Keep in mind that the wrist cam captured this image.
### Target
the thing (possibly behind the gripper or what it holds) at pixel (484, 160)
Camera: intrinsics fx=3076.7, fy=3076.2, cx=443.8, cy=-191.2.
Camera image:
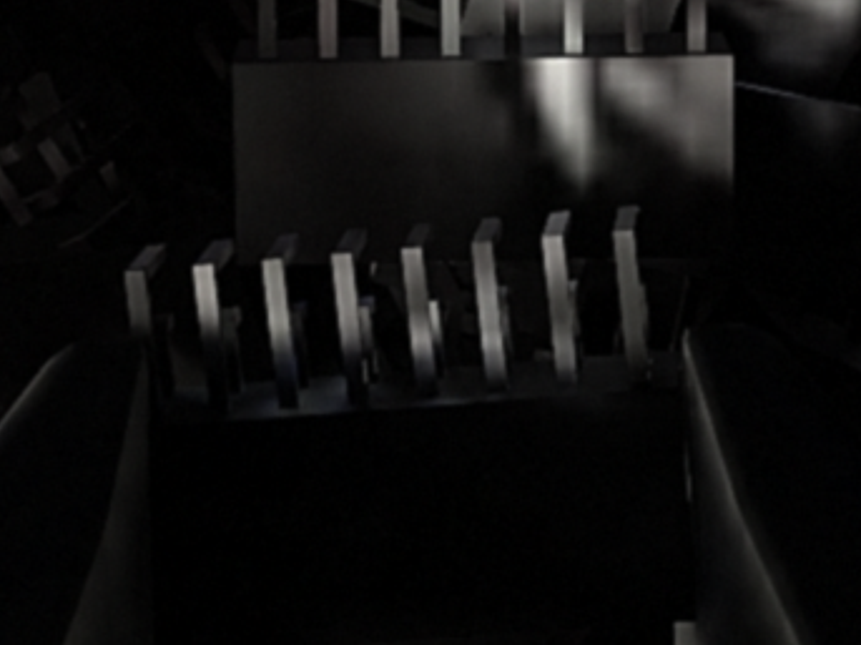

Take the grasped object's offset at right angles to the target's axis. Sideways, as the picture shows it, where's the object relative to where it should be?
Too far left

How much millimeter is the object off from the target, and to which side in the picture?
3 mm to the left

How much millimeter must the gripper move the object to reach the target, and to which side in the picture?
3 mm to the right

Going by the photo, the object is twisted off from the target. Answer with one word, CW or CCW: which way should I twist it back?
CW

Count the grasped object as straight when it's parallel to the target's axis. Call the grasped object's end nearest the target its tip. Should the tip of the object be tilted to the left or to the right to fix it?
The tip should be tilted to the left.

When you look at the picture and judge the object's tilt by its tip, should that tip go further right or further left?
The tip should go further left.

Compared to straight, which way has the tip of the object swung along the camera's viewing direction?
Away from the camera

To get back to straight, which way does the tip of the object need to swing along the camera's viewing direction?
Toward the camera

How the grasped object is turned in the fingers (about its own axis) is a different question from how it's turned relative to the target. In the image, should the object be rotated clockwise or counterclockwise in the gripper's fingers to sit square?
clockwise

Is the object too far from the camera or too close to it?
Too far from the camera, by 6 mm.

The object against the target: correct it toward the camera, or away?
toward the camera
